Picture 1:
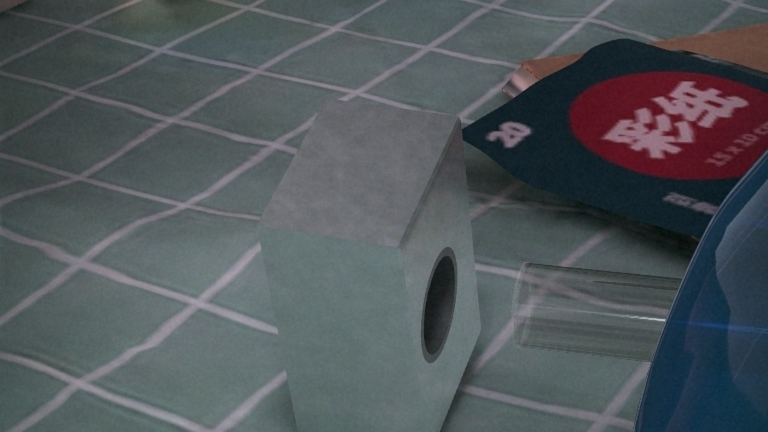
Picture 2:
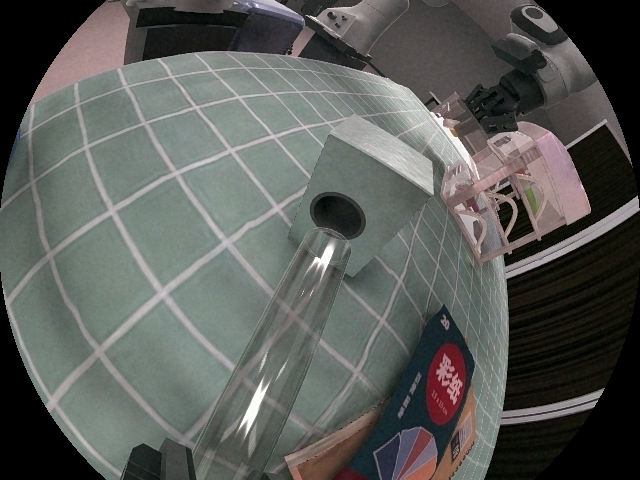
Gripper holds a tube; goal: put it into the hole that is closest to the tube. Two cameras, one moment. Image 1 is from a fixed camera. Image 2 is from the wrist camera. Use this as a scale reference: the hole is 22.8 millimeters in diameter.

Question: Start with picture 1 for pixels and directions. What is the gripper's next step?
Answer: Swing the tube's rear end 3 degrees down in the image, pivoting on its leading end. Move the tube 3 mm down in the image. Then guide it straight in.
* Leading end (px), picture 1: [520, 304]
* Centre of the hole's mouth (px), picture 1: [439, 305]
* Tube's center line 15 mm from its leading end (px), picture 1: [586, 311]
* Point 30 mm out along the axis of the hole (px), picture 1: [567, 326]
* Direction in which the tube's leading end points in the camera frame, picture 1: [-0.96, -0.09, 0.27]
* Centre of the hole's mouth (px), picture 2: [336, 217]
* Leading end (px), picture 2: [327, 246]
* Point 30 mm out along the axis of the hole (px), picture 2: [308, 267]
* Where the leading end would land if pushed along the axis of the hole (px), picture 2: [343, 217]
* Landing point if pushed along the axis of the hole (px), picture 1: [442, 291]

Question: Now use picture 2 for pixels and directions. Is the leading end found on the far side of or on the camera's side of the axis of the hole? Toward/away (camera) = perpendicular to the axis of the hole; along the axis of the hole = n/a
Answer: Camera's side

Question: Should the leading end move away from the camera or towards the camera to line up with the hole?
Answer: Away
